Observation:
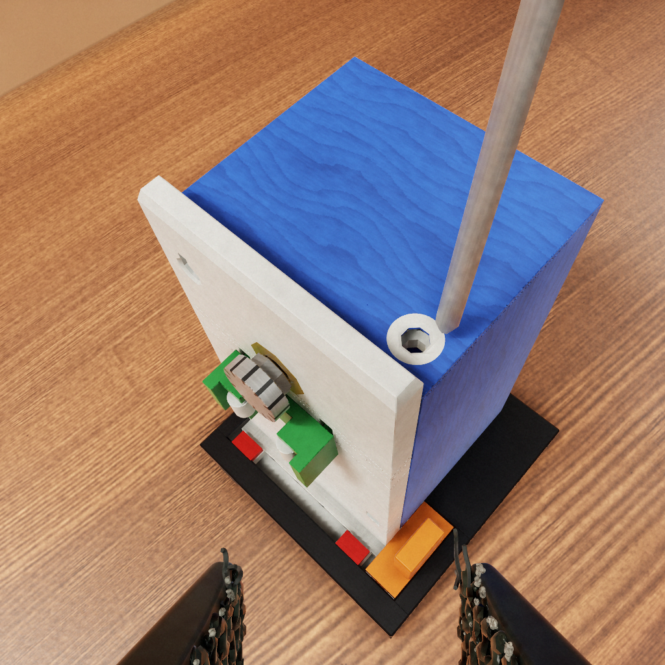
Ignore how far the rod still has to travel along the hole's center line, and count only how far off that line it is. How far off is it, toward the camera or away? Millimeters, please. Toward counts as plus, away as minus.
-2 mm
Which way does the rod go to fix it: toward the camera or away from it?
Toward the camera, 2 mm.
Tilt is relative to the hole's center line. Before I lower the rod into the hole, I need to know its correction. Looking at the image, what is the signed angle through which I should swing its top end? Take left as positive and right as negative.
3°
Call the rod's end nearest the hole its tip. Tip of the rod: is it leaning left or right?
Left.
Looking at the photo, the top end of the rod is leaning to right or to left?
right
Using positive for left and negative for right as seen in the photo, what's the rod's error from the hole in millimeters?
-8 mm
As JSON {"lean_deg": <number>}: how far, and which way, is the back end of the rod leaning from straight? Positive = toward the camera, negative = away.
{"lean_deg": -8}
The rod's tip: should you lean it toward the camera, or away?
away
